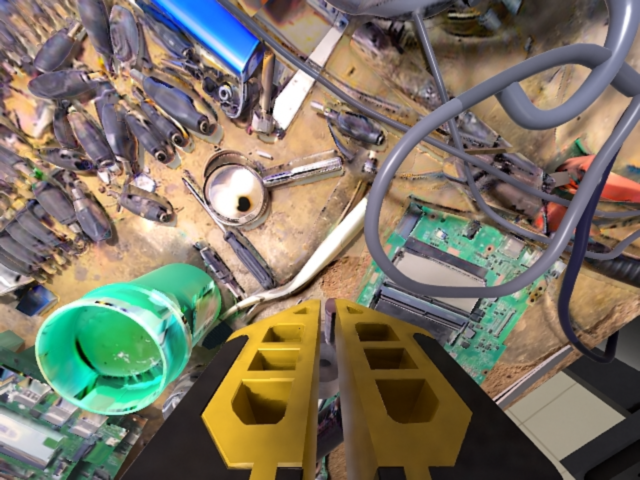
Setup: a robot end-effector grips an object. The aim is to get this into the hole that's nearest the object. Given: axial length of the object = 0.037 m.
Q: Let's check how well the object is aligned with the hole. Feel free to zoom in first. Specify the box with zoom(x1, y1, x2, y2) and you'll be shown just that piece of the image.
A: zoom(280, 280, 380, 380)
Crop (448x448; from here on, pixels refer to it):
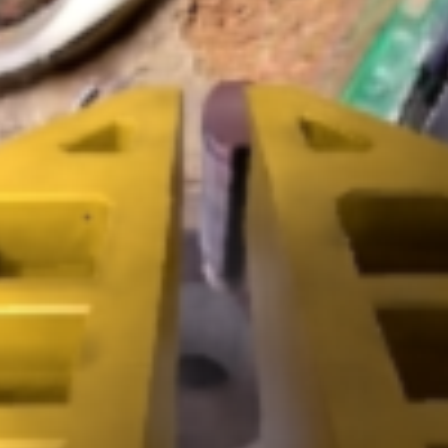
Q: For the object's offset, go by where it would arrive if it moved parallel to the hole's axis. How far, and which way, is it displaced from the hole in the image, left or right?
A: 3 mm right
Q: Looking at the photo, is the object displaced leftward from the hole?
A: No
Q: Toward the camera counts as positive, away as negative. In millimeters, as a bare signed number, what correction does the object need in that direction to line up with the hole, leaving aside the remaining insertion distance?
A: 3
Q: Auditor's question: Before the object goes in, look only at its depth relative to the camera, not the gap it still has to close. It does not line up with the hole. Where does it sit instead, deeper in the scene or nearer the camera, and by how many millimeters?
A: Deeper in the scene, 3 mm
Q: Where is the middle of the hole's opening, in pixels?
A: (196, 334)
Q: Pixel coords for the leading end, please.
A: (230, 289)
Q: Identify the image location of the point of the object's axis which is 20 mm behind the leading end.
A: (234, 203)
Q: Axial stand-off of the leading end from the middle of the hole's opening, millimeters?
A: 7 mm
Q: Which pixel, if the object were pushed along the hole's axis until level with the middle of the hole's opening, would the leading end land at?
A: (227, 314)
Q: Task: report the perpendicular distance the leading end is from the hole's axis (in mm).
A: 4
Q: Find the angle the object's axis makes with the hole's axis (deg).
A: 1
